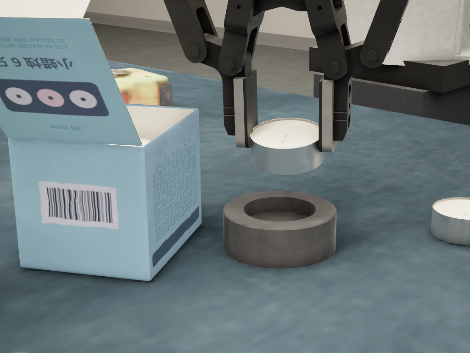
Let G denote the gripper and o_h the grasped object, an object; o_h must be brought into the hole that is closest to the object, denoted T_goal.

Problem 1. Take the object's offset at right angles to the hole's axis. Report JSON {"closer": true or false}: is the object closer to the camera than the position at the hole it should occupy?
{"closer": true}

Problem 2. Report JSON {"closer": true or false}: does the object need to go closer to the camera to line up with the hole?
{"closer": false}

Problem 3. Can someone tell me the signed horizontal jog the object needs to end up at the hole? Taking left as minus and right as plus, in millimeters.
-4.3 mm

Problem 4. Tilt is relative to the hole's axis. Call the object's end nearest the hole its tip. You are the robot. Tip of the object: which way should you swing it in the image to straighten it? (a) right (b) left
b

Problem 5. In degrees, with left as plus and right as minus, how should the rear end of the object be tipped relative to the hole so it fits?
-2°

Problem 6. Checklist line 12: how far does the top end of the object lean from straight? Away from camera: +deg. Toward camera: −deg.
-10°
